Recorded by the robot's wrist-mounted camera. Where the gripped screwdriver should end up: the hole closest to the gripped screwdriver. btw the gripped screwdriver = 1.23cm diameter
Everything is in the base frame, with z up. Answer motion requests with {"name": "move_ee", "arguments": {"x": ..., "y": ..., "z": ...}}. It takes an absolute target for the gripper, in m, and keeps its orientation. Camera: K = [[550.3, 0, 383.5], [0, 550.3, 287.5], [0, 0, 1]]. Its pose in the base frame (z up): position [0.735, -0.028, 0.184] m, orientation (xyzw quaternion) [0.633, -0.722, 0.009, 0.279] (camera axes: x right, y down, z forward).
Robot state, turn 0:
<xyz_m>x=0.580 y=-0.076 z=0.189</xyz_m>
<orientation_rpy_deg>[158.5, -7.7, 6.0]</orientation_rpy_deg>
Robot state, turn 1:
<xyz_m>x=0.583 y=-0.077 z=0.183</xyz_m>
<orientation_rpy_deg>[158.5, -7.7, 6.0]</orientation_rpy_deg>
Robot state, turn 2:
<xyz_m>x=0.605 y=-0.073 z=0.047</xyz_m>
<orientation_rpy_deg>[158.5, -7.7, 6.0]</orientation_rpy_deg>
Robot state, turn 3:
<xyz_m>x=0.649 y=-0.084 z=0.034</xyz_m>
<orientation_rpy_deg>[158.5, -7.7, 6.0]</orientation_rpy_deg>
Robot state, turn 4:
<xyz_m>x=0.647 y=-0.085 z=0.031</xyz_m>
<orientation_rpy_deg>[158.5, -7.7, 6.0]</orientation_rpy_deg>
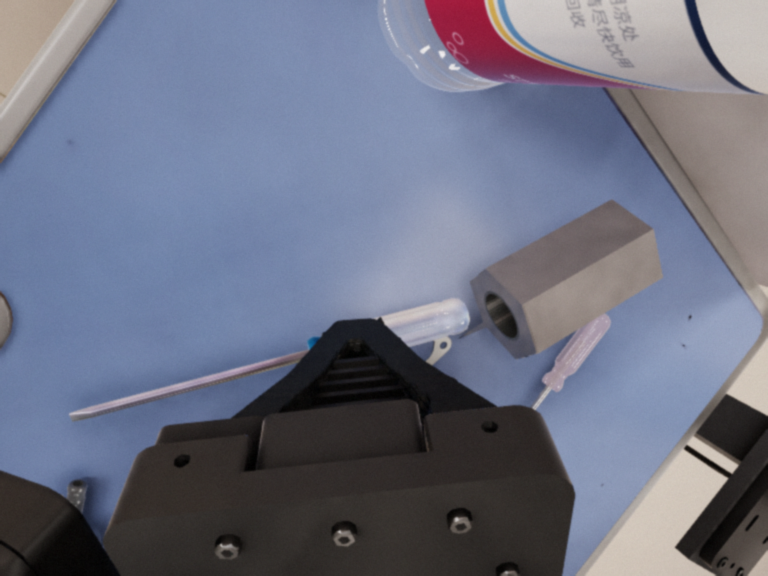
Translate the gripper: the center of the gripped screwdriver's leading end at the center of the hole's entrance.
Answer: {"name": "move_ee", "arguments": {"x": 0.647, "y": -0.094, "z": 0.038}}

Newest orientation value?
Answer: [158.5, -7.7, 6.0]
